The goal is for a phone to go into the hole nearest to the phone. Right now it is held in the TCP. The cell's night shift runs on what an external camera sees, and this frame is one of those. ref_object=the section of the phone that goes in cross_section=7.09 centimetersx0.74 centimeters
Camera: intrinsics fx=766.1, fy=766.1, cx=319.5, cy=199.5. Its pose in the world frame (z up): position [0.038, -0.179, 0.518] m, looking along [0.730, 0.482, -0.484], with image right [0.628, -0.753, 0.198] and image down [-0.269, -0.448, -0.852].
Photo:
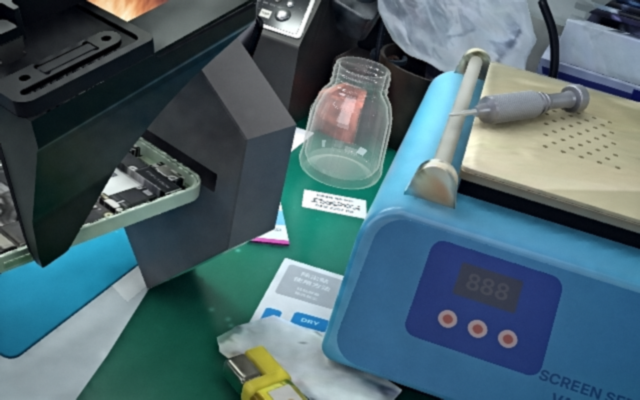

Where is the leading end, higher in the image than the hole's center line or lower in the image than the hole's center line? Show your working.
Leading end at (159, 155), hole at (163, 149)
Gap along the axis ≈ 2.3 mm
Pushed straight in, it lands at (163, 154)
Its miss has a component of 4.6 px toward the bottom of the picture
Scale that way ≈ 2.1 px/mm
Offset = 4.6 / 2.1 = 2.2 mm
=> Lower
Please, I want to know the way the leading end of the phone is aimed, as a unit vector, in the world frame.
[1.00, 0.02, -0.01]
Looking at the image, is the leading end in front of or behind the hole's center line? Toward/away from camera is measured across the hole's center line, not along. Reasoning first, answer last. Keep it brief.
Leading end at (159, 155), hole at (163, 149)
Gap along the axis ≈ 2.3 mm
Pushed straight in, it lands at (163, 154)
Its miss has a component of 1.6 px away from the viewer
Scale that way ≈ 1.28 px/mm
Offset = 1.6 / 1.28 = 1.2 mm
=> Behind
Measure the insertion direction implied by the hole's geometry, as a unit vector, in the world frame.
[1.00, 0.00, 0.00]
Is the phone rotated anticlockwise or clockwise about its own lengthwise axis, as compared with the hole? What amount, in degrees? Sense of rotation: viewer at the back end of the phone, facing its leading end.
1° clockwise
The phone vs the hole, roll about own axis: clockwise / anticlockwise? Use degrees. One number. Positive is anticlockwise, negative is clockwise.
-1
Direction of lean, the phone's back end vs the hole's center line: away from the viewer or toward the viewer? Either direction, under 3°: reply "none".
none
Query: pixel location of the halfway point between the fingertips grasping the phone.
(7, 201)
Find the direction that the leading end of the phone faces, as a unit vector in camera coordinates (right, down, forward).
[0.61, -0.27, 0.74]
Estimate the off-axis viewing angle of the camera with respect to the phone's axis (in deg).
52
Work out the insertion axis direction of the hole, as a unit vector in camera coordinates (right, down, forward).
[0.63, -0.27, 0.73]
